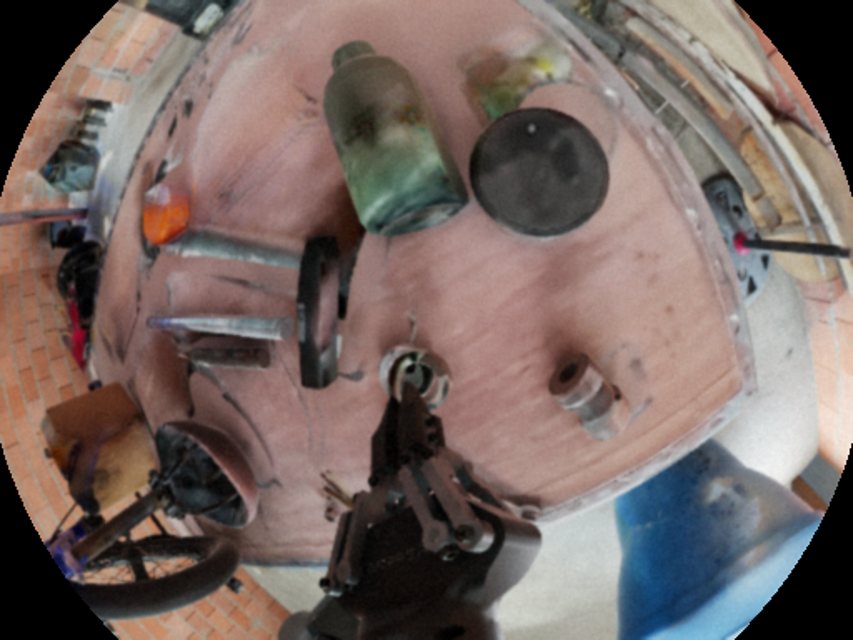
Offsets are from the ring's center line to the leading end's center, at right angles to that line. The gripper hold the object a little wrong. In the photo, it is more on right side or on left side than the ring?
Right side
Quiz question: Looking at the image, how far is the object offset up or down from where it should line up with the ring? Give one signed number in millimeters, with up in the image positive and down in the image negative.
+2.1 mm
